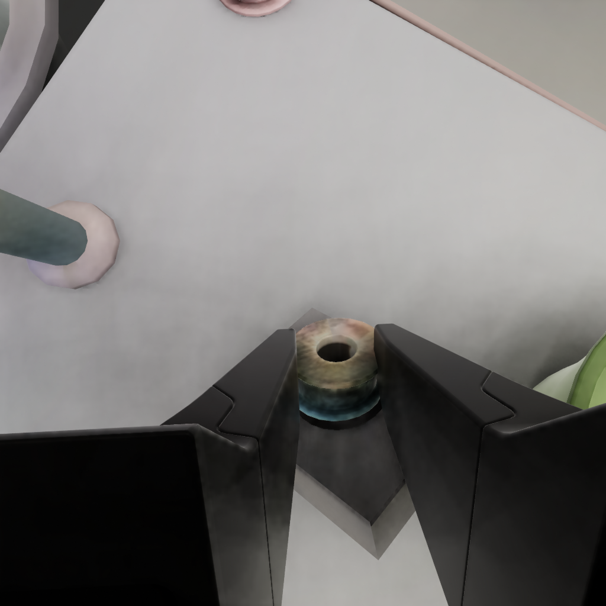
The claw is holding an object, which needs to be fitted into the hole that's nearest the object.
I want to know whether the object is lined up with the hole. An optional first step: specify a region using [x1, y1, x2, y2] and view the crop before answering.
[250, 300, 420, 470]
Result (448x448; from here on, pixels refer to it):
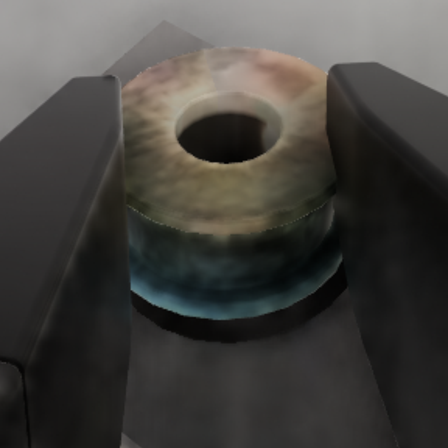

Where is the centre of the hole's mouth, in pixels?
[237, 231]

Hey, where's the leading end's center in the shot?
[226, 223]

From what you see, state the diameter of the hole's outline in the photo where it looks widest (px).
261 px

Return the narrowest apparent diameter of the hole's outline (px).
206 px

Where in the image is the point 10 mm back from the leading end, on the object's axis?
[220, 141]

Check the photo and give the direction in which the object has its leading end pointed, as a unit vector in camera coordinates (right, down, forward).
[0.09, 0.80, 0.59]

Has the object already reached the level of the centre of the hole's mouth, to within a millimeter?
No

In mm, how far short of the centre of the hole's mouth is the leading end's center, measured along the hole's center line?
4.8 mm

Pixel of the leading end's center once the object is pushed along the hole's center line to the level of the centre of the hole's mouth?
[233, 255]

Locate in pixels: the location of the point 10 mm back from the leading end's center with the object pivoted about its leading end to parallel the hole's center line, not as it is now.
[209, 150]

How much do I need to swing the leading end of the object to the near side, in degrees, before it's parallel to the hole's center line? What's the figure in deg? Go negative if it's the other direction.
-5

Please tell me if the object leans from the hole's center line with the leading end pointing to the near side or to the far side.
Near side

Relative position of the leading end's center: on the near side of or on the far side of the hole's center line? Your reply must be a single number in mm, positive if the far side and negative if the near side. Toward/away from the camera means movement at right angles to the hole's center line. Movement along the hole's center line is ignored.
-2.7

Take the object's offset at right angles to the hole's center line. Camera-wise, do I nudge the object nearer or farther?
farther

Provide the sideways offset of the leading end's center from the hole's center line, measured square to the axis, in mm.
2.8 mm
